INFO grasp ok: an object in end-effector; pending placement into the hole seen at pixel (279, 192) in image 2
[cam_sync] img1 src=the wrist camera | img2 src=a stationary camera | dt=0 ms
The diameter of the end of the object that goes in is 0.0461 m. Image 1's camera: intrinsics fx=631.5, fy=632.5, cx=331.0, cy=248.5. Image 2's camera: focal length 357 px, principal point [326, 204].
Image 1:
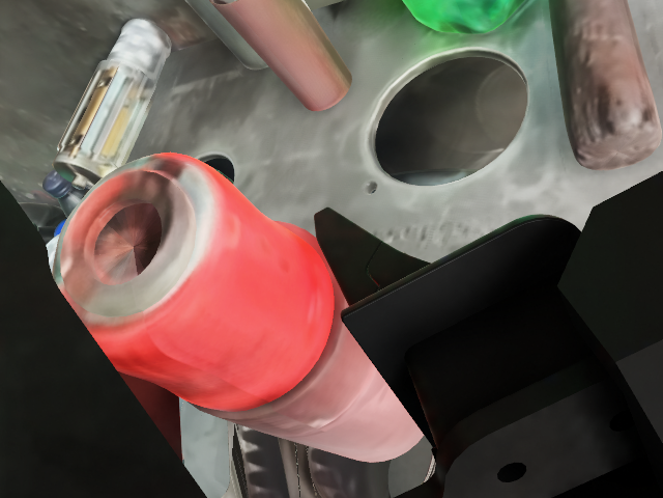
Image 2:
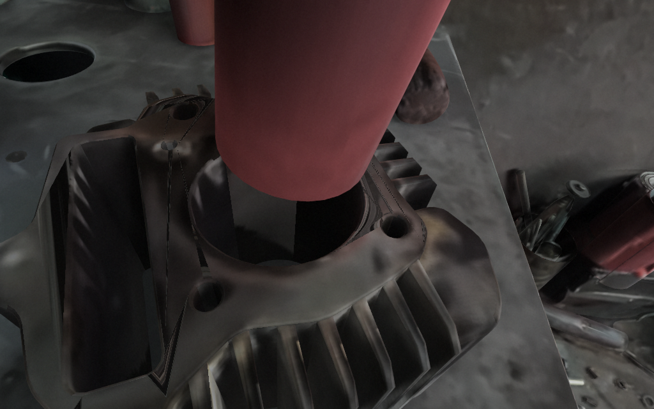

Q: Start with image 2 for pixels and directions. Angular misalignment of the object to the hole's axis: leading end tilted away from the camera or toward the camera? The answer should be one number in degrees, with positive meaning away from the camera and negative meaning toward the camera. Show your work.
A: Leading end at [295, 140]
30 mm back along its center line: [317, 48]
If it were straight, that would be at [299, 41]
The difference has a component of 4.3 px toward the camera
At about 1.89 px/mm, that's 4.3 / 1.89 = 2.3 mm
Its back end leans asin(2.3 / 30) = 4° that way, so its leading end points away from the camera
Answer: 4

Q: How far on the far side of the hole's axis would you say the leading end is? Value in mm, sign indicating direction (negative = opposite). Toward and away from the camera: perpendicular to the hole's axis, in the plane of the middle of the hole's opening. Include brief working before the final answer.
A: Image 2: leading end at [295, 140], hole at [279, 192]
Image 1: leading end at [373, 394], hole at [367, 445]
Let g be the gap along the axis, d the offset away from image 2's camera, and s the offset to the right in image 2
s ≈ 4.1 mm
In image 2 it looks 15.7 mm out along the axis: 0.69 g + 0.72 d - 0.02 s = 15.7
In image 1 it looks -16.8 mm across the axis (down is positive): -0.92 d - 0.39 s = -16.8
Solving: g = 5.6 mm, d = 16.5 mm
Answer: 16.5

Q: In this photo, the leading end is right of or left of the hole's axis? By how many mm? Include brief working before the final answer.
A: Leading end at [295, 140], hole at [279, 192]
Gap along the axis ≈ 5.6 mm
Pushed straight in, it lands at [294, 154]
Its miss has a component of 13.7 px right
Scale that way ≈ 3.37 px/mm
Offset = 13.7 / 3.37 = 4.1 mm
Answer: Right, 4.1 mm
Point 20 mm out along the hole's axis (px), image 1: [341, 433]
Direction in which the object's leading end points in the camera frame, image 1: [0.35, 0.39, 0.85]
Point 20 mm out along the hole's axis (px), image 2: [280, 135]
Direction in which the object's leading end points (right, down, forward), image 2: [-0.24, 0.60, 0.77]
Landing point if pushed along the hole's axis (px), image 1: [379, 398]

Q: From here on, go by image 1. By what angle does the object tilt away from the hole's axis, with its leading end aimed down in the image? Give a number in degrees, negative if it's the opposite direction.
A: 0
